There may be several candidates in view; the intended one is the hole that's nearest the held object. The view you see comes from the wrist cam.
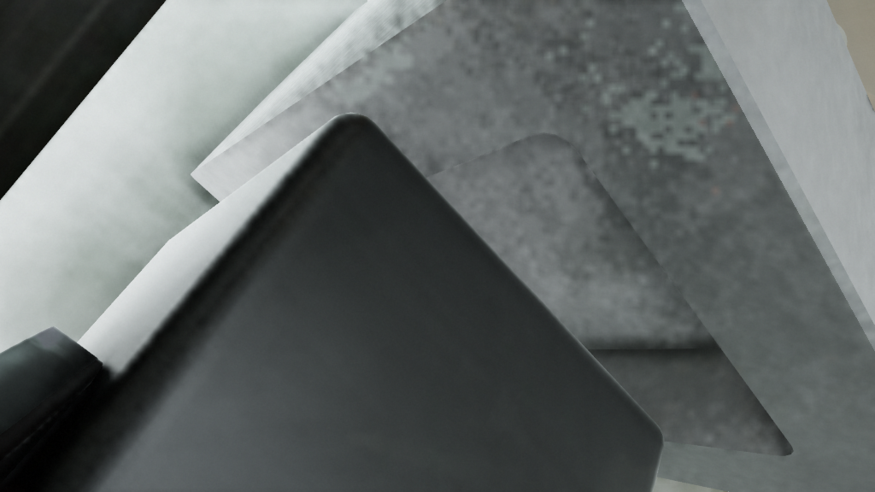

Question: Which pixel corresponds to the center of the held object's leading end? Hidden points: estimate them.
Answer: (399, 319)

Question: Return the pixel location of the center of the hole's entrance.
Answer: (520, 330)

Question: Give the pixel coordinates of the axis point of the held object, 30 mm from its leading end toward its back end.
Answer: (314, 475)

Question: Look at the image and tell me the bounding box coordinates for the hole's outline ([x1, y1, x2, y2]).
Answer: [290, 128, 807, 467]

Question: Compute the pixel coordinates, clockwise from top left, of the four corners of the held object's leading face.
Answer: (167, 221), (364, 97), (679, 438), (415, 418)

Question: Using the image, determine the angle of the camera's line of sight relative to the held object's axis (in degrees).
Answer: 66°

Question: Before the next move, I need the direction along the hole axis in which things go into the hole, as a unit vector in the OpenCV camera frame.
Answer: [0.47, -0.74, 0.48]

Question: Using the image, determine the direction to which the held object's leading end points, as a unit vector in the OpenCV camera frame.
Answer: [0.41, -0.75, 0.53]

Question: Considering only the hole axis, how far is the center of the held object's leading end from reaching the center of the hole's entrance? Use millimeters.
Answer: 11.5 mm

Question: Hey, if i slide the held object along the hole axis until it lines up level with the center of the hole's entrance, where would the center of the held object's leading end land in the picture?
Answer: (429, 271)

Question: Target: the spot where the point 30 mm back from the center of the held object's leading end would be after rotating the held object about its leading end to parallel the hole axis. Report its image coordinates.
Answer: (304, 471)

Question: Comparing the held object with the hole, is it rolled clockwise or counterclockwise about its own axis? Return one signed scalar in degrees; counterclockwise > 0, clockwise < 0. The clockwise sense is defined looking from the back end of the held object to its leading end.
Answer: 0

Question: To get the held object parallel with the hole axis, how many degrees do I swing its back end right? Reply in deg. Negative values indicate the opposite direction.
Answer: -3

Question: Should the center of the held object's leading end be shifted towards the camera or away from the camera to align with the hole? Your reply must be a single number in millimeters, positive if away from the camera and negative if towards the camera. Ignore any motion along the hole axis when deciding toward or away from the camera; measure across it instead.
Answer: 2.4

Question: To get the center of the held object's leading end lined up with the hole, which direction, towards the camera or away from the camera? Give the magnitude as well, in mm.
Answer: away, 2.4 mm

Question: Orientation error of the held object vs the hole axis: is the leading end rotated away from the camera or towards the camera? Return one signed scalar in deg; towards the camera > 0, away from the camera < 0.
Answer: -3

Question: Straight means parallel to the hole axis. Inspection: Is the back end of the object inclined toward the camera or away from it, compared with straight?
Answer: The back end is inclined 3° toward the camera.

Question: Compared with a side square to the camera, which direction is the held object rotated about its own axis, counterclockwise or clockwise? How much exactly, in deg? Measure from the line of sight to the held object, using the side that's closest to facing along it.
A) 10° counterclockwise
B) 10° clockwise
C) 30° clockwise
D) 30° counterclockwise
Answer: C
